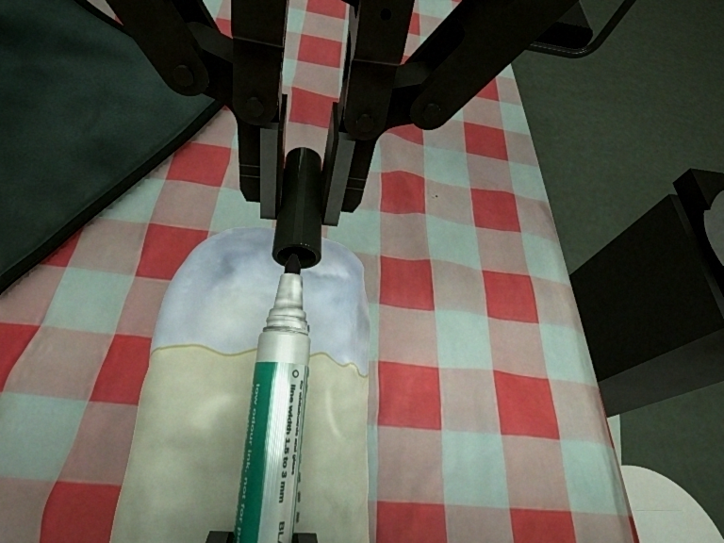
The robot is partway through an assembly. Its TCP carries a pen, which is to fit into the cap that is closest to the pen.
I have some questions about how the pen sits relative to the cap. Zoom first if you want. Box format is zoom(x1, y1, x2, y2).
zoom(220, 200, 360, 340)
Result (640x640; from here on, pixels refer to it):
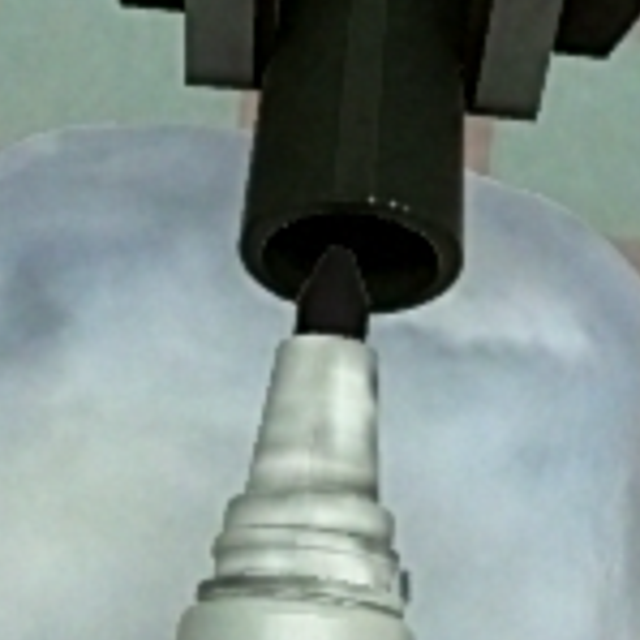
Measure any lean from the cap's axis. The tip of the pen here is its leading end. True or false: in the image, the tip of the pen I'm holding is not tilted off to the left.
True
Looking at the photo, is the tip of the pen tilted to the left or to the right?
To the right.
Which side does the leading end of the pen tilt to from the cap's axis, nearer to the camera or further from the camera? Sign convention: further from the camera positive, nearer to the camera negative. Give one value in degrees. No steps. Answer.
-11
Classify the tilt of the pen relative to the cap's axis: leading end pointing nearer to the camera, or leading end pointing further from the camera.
nearer
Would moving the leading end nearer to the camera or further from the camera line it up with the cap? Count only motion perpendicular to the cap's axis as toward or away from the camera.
further
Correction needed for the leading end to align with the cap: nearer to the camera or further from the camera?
further
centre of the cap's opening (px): (351, 261)
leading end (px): (339, 248)
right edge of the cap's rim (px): (439, 268)
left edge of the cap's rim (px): (262, 254)
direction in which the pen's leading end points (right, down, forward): [0.05, -0.95, 0.32]
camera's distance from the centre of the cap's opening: 15.2 cm
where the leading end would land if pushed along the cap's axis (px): (340, 235)
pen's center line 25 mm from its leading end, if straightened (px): (315, 576)
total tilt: 11°
